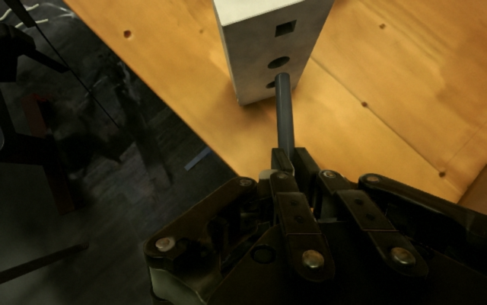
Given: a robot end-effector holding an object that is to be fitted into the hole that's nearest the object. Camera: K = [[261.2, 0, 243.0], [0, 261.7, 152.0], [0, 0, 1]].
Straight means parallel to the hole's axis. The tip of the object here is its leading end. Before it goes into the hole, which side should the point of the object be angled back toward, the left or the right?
It should be angled back toward the left.
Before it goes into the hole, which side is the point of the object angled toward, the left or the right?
It's angled toward the right.
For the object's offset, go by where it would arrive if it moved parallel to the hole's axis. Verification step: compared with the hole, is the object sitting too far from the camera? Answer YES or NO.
NO
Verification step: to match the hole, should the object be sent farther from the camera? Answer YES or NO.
YES
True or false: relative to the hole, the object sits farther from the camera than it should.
False
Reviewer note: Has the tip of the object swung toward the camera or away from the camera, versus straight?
The tip has swung 12.0° away from the camera.
